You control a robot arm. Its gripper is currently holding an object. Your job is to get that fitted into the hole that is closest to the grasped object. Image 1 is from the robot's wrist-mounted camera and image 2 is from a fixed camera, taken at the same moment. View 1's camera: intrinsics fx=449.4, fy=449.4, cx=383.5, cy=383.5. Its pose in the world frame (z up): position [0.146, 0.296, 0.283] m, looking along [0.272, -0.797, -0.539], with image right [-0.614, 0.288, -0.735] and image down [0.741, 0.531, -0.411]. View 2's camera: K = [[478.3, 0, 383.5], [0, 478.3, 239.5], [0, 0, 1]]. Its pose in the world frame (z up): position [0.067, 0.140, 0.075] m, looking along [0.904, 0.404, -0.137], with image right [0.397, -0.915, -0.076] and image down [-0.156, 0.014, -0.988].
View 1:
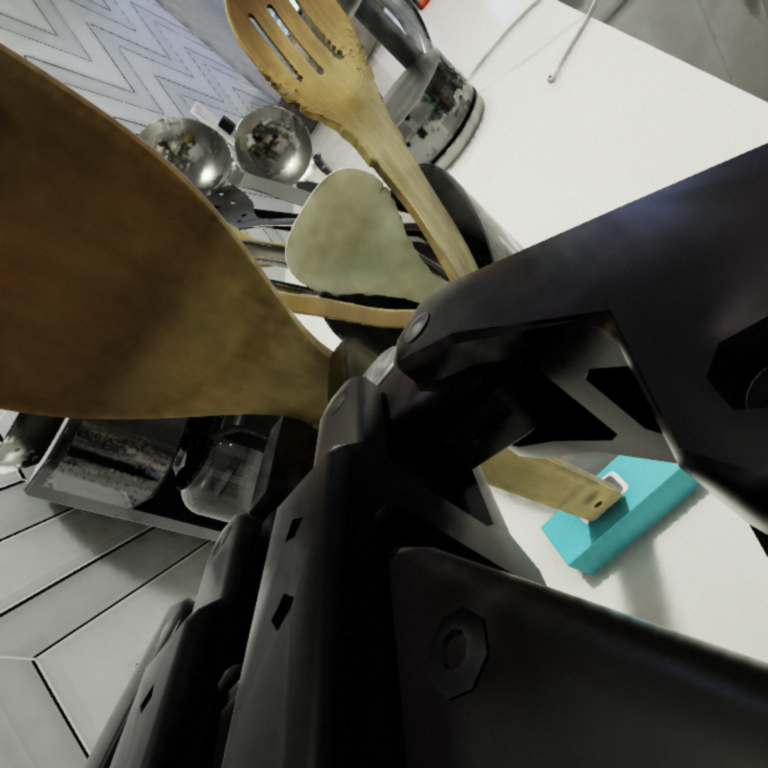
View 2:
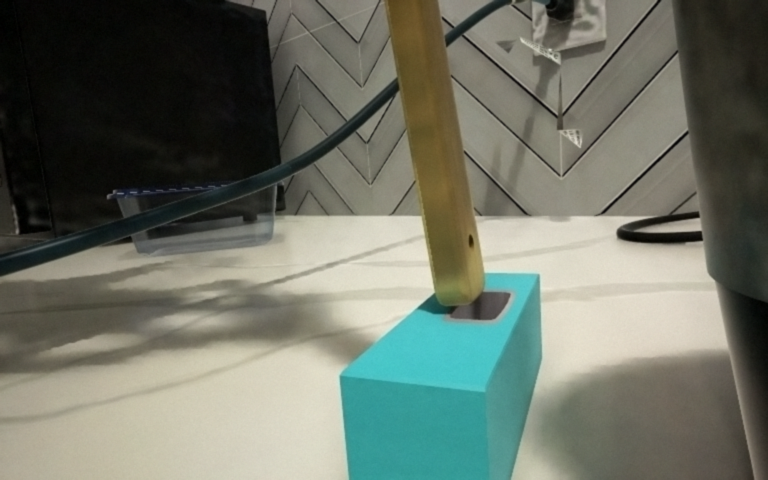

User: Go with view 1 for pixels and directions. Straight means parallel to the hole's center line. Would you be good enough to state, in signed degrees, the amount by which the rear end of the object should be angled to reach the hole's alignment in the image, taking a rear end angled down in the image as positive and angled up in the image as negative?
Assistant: -3°

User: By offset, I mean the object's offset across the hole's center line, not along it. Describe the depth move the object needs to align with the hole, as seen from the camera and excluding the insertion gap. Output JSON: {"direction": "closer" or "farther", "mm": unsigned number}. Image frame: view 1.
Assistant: {"direction": "farther", "mm": 4.4}

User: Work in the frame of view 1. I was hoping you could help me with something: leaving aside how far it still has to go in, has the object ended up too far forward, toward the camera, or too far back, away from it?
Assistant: forward

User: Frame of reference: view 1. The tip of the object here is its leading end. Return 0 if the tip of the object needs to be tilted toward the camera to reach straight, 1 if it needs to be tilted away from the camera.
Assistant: 0

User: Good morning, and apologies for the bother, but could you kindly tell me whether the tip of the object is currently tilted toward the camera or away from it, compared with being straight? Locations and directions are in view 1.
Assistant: Away
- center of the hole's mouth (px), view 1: (599, 496)
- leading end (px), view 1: (603, 503)
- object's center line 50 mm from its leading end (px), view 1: (560, 484)
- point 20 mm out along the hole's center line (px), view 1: (581, 486)
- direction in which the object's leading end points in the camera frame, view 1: [0.71, 0.34, 0.62]
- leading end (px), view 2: (465, 298)
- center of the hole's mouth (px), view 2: (483, 304)
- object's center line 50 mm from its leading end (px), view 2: (433, 106)
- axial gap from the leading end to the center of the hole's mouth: 1.3 mm
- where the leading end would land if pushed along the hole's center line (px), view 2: (465, 303)
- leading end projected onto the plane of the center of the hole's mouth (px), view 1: (604, 503)
